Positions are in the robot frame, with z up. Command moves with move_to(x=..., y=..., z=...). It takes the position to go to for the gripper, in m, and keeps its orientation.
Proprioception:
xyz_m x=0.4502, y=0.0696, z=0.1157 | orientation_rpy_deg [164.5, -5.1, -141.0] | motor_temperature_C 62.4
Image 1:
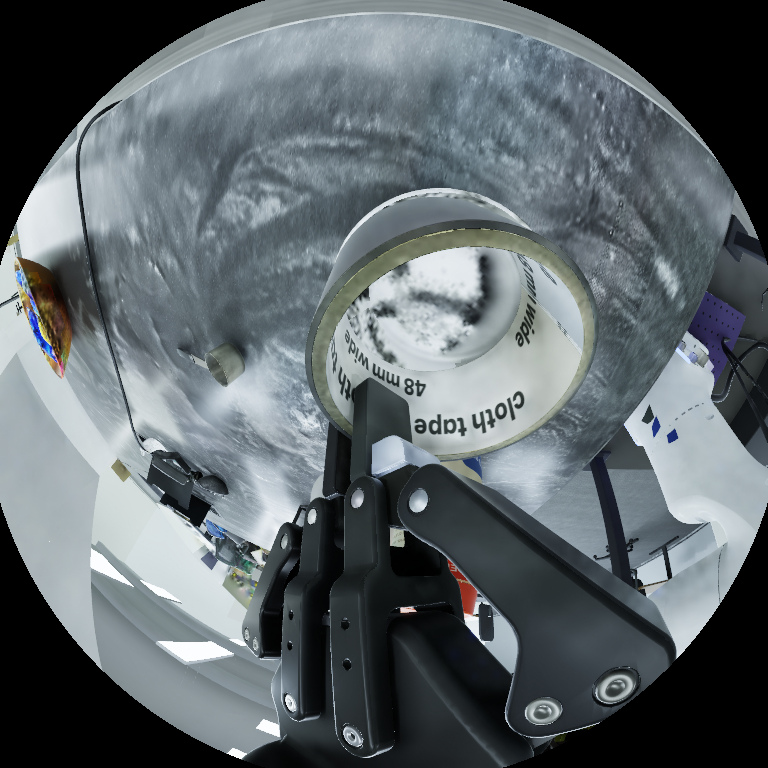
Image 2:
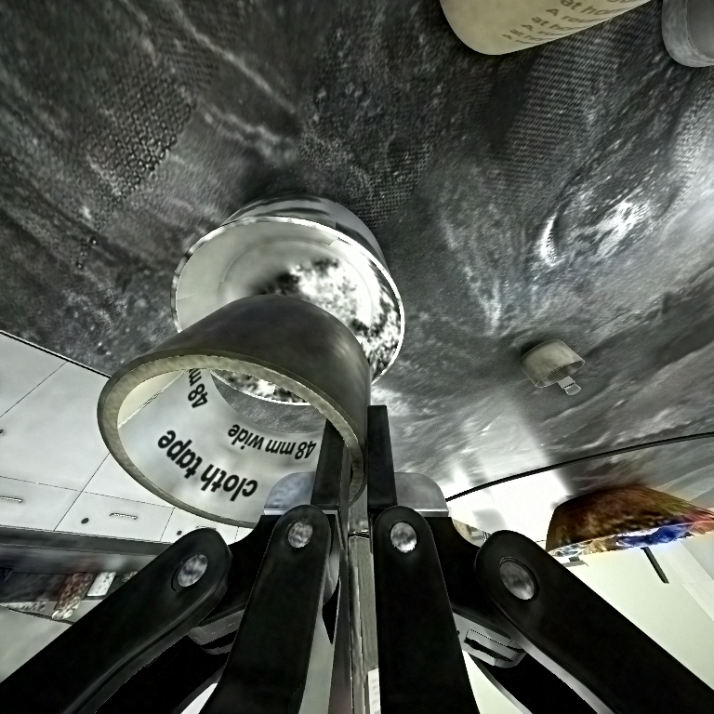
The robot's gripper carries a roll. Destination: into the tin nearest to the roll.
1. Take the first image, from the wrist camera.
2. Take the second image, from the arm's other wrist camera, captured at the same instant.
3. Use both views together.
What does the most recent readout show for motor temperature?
62.4 C

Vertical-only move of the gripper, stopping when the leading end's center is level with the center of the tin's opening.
move_to(x=0.4502, y=0.0696, z=0.0962)

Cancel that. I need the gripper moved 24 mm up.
move_to(x=0.4502, y=0.0696, z=0.1397)
